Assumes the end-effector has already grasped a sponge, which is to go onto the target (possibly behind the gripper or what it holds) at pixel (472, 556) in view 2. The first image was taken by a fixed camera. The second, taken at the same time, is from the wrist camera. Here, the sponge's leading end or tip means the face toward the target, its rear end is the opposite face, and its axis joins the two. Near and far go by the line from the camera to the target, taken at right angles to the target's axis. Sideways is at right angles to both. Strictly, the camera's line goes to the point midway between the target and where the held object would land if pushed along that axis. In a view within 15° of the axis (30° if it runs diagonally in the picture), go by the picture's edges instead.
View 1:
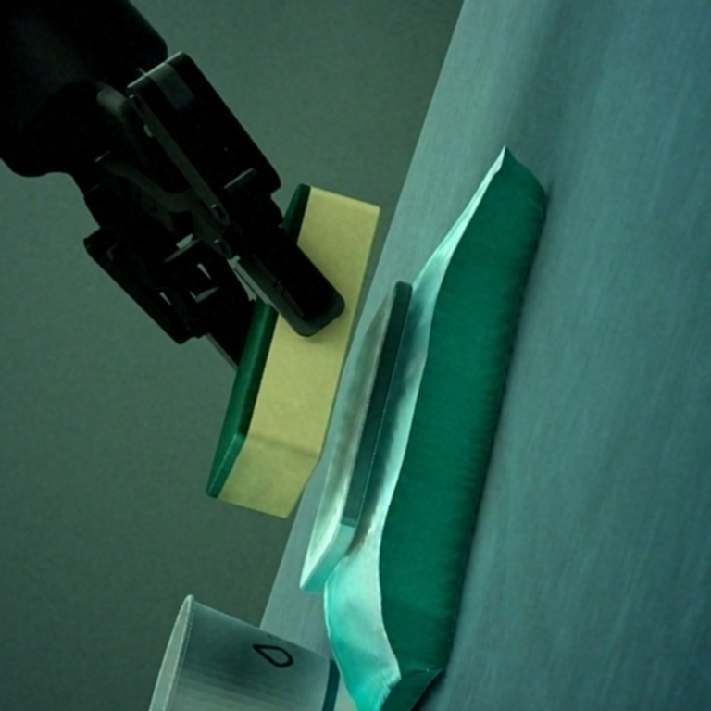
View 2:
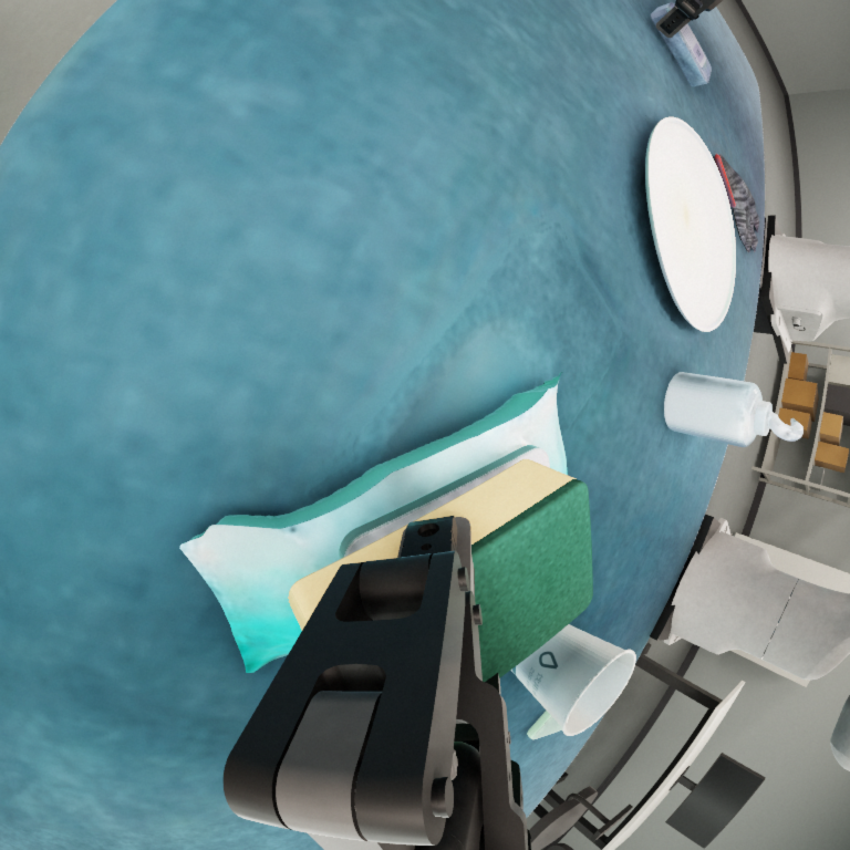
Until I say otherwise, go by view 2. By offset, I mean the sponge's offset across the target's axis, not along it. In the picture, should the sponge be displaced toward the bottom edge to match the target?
No
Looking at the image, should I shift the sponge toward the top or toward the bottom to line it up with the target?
Shift it toward the top of the image.
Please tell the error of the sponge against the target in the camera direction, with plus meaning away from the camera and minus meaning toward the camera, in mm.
-16.5 mm
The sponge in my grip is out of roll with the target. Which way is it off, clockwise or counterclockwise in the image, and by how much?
Counterclockwise, by 2°.
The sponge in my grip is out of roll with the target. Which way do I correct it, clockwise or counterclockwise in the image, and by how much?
Clockwise, by 2°.
